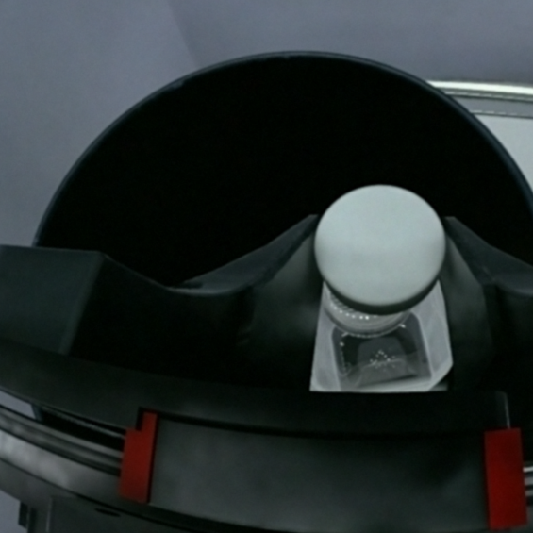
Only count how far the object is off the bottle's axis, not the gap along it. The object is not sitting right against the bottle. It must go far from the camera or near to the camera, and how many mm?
Far from the camera, by 4.0 mm.
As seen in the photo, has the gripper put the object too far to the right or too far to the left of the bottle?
It has put it too far to the right.
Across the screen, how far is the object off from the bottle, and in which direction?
6.7 mm to the right
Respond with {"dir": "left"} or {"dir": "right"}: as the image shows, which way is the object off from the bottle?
{"dir": "right"}
